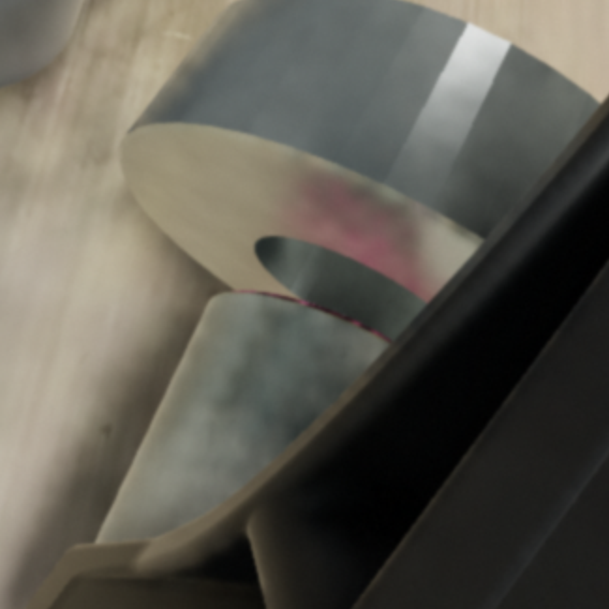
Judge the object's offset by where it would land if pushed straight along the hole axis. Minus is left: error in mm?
-2.7 mm
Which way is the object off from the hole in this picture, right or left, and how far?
Left, 2.7 mm
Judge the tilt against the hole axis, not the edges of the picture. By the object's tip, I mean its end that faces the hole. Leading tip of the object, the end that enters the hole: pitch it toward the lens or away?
Toward the lens
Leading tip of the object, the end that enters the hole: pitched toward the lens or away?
Away
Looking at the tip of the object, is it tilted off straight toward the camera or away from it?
Away
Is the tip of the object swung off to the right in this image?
No.
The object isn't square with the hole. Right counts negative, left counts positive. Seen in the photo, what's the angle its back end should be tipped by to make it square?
7°
